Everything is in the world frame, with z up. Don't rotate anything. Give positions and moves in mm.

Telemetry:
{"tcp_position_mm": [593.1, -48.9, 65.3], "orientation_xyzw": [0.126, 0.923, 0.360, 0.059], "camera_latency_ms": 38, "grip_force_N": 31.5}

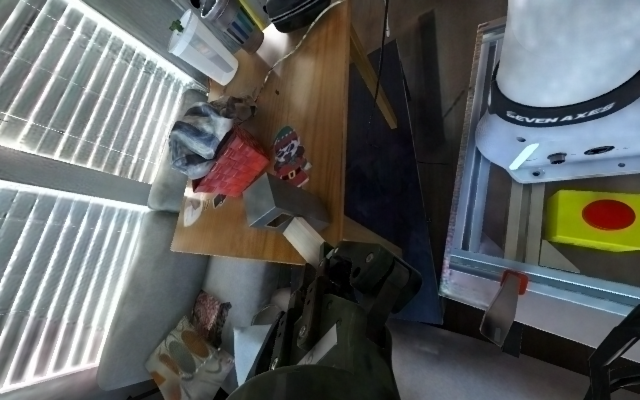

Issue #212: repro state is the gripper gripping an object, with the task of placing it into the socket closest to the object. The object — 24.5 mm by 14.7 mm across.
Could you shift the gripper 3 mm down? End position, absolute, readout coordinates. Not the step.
[593.1, -48.9, 62.3]
